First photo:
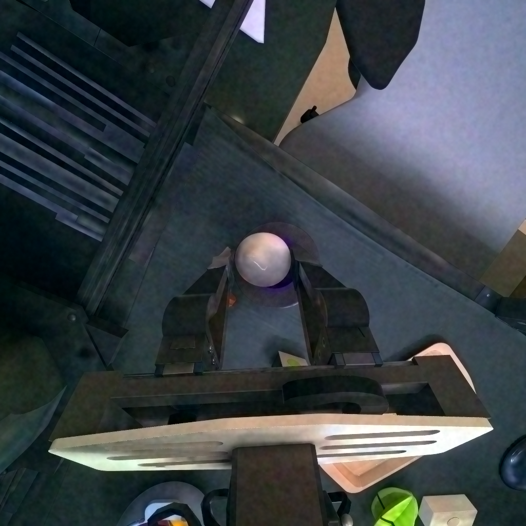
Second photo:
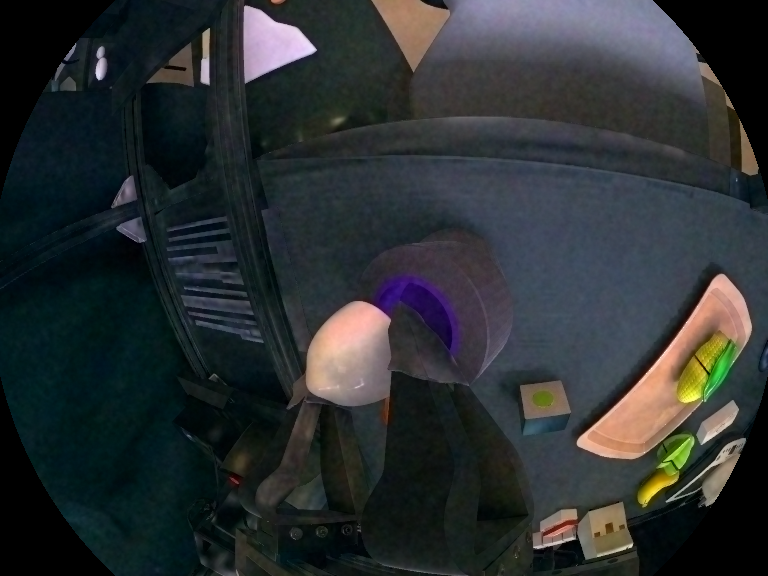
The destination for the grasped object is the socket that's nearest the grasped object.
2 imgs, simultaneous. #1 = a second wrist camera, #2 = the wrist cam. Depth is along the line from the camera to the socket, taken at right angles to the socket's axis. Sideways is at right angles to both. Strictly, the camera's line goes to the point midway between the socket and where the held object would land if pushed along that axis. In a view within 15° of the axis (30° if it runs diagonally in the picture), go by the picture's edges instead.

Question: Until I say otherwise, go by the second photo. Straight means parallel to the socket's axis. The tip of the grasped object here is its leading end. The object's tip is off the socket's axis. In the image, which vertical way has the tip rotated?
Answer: Up

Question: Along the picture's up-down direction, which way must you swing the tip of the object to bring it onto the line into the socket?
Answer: Downward

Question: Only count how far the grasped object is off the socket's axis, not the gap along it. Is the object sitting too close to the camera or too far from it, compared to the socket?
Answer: Too far

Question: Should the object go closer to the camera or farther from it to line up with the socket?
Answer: Closer

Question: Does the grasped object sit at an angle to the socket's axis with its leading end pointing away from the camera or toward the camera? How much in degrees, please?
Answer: toward, 8 deg
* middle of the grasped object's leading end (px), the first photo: [265, 259]
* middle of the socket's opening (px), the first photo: [274, 263]
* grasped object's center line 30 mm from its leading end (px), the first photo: [250, 256]
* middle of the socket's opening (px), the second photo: [410, 327]
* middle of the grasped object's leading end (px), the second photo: [375, 345]
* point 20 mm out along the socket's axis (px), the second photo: [379, 343]
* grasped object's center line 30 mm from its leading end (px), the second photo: [312, 385]
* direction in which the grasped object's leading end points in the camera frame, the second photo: [0.69, -0.34, 0.64]
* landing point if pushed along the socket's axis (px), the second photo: [403, 331]
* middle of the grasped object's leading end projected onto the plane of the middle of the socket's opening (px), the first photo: [269, 264]
